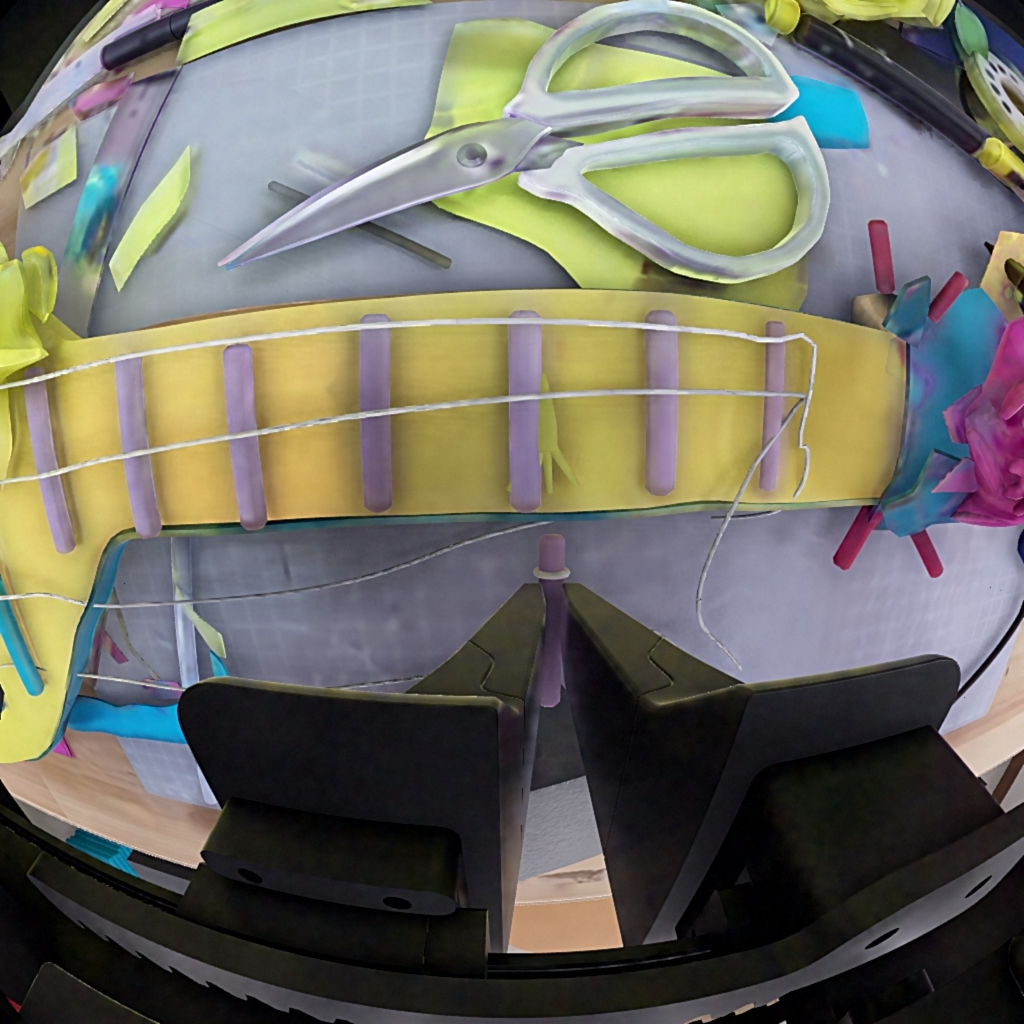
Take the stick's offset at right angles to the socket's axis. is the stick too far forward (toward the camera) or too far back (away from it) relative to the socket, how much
too far forward, 3 mm
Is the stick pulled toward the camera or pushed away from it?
pulled
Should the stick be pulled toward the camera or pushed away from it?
pushed
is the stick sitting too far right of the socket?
yes
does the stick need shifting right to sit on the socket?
no
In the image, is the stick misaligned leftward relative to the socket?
No
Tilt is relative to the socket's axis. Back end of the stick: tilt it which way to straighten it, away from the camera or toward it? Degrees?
Toward the camera, 8°
